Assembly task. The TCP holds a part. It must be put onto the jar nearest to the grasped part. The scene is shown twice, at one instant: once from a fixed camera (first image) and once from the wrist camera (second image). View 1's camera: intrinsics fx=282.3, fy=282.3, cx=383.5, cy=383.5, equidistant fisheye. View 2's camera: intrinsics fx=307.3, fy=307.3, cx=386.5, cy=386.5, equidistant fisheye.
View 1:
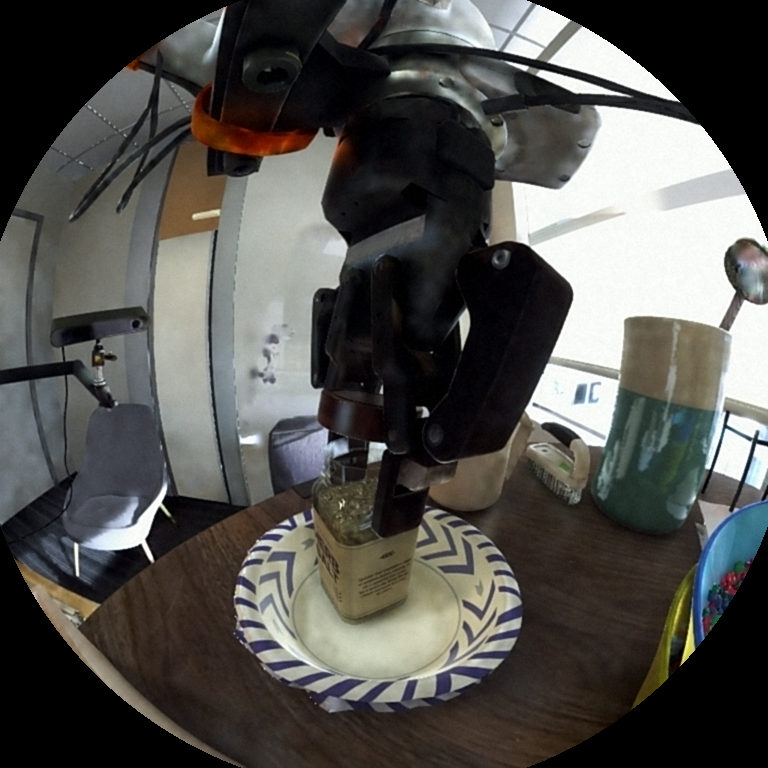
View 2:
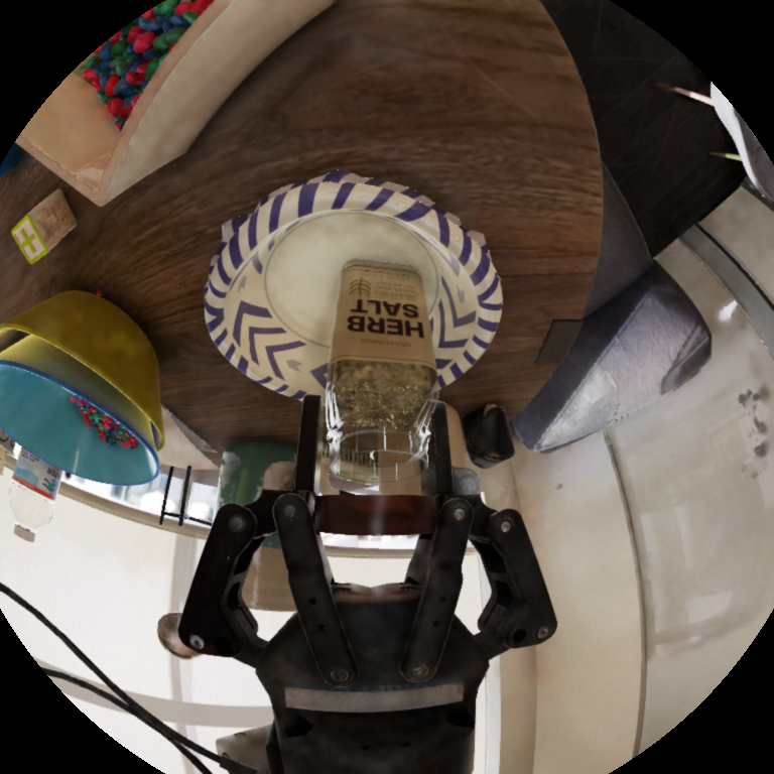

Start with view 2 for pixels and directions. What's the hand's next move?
Swing the part's tail end 10° closer to the camera, pivoting on its leading end. Shift the part 1.8 mm right and 0.7 mm farther from the camera. Then guide it straight on.
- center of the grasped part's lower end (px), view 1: [367, 426]
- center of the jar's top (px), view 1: [365, 450]
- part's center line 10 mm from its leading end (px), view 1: [371, 403]
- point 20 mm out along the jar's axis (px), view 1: [366, 406]
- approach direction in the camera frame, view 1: [-0.03, 0.98, 0.19]
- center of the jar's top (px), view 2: [379, 468]
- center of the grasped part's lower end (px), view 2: [375, 498]
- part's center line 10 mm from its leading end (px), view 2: [375, 526]
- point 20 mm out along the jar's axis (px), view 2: [380, 521]
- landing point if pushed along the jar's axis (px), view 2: [374, 468]
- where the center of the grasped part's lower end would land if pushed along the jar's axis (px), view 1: [367, 451]
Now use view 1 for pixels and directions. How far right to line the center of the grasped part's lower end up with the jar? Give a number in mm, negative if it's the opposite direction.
-0.5
